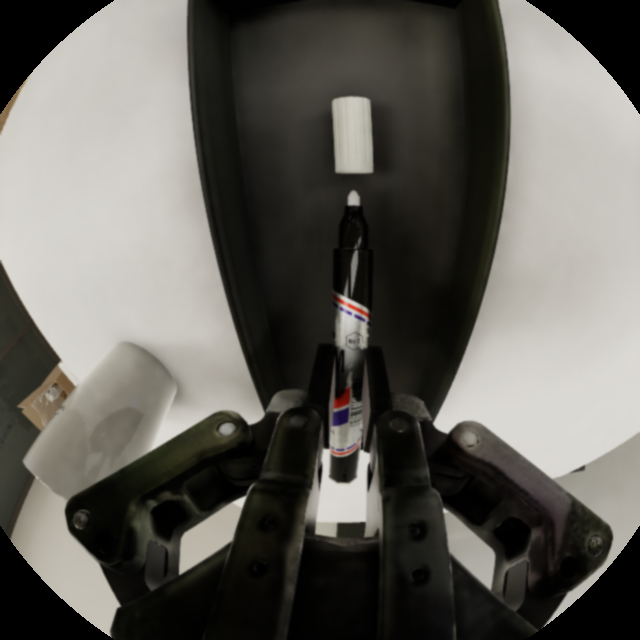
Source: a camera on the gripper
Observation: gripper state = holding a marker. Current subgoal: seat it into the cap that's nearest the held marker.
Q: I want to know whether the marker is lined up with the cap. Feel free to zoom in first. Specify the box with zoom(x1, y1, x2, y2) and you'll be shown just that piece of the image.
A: zoom(270, 160, 400, 290)
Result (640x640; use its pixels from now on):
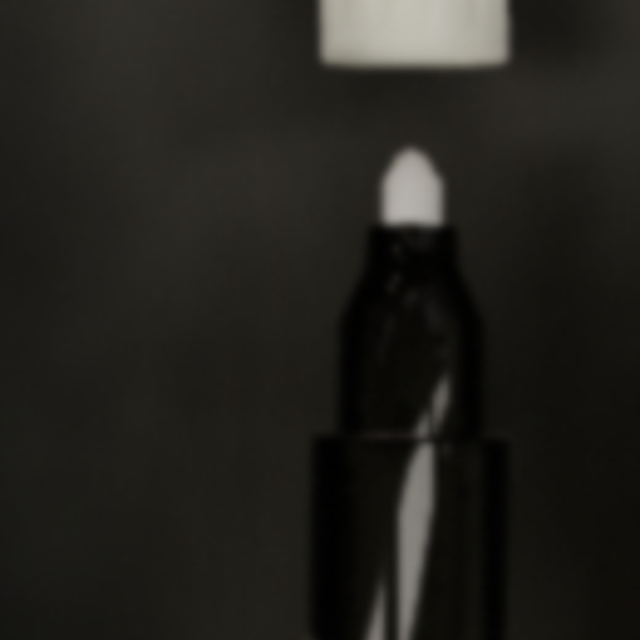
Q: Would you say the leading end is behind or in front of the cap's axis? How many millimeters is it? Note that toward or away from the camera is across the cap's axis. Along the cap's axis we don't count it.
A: Hard to tell from this view: probably between 16 mm in front and 9 mm behind. I'd look again from closer, or from another side.
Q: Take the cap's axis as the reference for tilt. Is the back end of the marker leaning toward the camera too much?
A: Yes
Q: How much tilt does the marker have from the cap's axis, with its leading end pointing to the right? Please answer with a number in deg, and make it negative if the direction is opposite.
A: +1.0
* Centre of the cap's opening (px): (415, 61)
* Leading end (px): (411, 149)
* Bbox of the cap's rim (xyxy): [336, 57, 494, 66]
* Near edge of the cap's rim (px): (415, 66)
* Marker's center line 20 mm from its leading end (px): (411, 419)
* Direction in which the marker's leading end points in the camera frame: [-0.01, -0.95, -0.30]
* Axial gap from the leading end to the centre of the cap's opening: 6 mm
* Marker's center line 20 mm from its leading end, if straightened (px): (416, 404)
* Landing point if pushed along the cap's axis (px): (409, 64)
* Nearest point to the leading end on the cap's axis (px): (418, 142)
